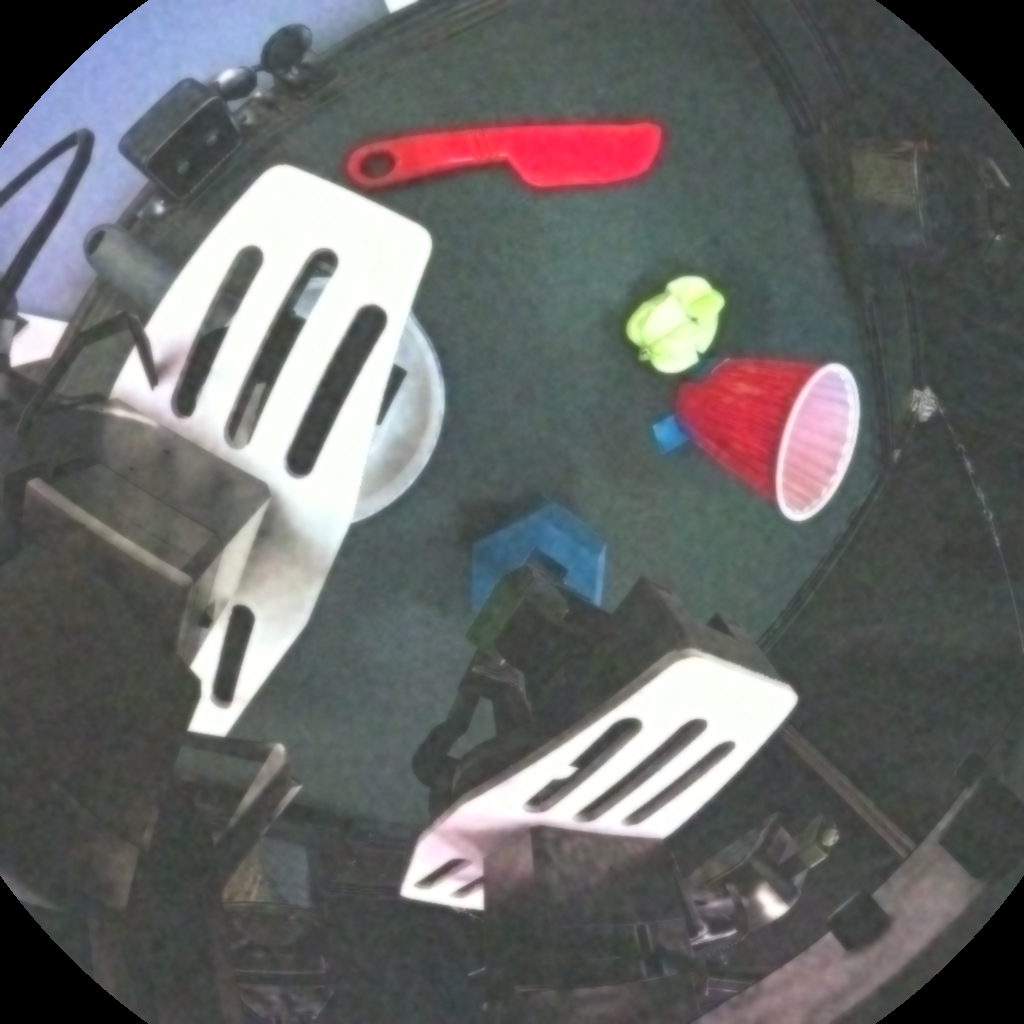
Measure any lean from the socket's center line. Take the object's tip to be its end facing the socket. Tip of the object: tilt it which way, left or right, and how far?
7° to the left

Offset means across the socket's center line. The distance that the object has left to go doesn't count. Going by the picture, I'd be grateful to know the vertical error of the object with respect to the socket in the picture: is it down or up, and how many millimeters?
Down, 1.4 mm

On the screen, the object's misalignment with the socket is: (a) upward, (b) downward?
(b) downward

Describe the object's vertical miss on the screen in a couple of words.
Too far down

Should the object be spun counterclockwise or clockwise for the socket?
Clockwise

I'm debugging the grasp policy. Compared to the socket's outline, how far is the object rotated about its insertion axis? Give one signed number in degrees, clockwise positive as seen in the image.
-3°

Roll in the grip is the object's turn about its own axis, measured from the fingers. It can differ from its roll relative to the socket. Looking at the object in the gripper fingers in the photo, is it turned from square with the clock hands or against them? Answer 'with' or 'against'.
against

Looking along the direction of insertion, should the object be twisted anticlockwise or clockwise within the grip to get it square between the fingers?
clockwise

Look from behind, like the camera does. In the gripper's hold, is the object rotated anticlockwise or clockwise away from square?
It's rotated anticlockwise by 2 degrees.

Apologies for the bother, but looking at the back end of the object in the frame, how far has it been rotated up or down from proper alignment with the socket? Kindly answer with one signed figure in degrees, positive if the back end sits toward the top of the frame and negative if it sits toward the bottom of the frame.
+2°

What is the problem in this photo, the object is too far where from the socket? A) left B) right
B

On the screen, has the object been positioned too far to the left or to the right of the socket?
It has been positioned too far to the right.
